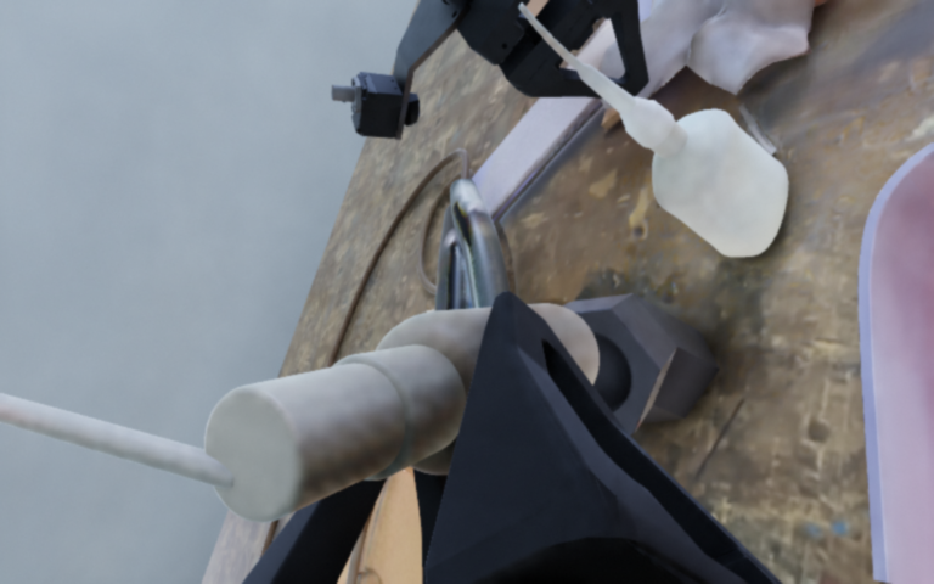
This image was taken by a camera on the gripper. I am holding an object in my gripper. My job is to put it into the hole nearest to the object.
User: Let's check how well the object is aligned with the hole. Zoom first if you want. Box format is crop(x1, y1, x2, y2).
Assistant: crop(210, 94, 700, 584)
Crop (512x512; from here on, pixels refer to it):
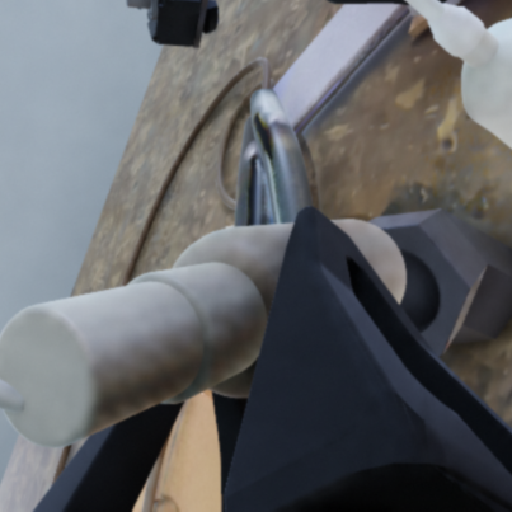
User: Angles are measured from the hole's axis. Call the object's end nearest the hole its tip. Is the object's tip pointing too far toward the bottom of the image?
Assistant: Yes
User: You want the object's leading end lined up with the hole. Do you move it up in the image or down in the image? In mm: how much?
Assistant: down, 17 mm
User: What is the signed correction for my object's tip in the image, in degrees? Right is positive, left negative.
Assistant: 2°
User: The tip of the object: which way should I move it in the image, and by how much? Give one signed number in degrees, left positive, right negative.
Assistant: -2°
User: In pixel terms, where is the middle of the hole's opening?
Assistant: (392, 293)
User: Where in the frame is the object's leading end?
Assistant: (352, 273)
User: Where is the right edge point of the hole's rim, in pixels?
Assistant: (439, 301)
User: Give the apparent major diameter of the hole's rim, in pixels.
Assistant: 97 px
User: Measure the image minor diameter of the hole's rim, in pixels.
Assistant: 85 px
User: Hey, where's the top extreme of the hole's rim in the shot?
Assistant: (394, 247)
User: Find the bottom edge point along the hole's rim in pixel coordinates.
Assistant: (390, 337)
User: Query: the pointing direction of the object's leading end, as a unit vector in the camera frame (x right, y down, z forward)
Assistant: [0.45, 0.00, 0.89]
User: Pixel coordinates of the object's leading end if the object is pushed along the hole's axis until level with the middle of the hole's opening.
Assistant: (393, 246)
